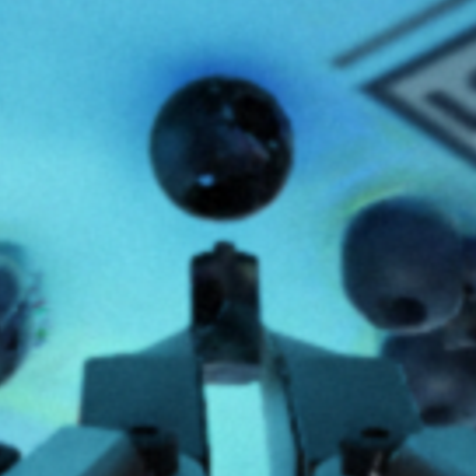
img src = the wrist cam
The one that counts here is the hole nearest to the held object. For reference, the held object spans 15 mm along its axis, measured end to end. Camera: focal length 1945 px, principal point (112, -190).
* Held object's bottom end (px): (223, 244)
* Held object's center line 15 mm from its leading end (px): (227, 371)
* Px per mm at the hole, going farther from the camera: 4.6
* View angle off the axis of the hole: 57 deg
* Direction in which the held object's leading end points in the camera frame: [0.00, -0.84, 0.54]
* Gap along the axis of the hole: 7.7 mm
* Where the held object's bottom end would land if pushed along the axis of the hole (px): (222, 188)
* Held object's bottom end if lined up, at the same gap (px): (222, 251)
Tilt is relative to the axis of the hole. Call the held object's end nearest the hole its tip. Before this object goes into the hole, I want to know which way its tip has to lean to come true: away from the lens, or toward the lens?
Away from the lens
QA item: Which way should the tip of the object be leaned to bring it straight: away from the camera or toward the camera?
The tip should be leaned 12° away from the camera.
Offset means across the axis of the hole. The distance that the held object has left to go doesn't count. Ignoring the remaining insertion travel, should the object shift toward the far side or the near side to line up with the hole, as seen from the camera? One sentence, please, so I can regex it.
It should shift toward the far side.
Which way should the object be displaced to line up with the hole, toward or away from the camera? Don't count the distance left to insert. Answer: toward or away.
away
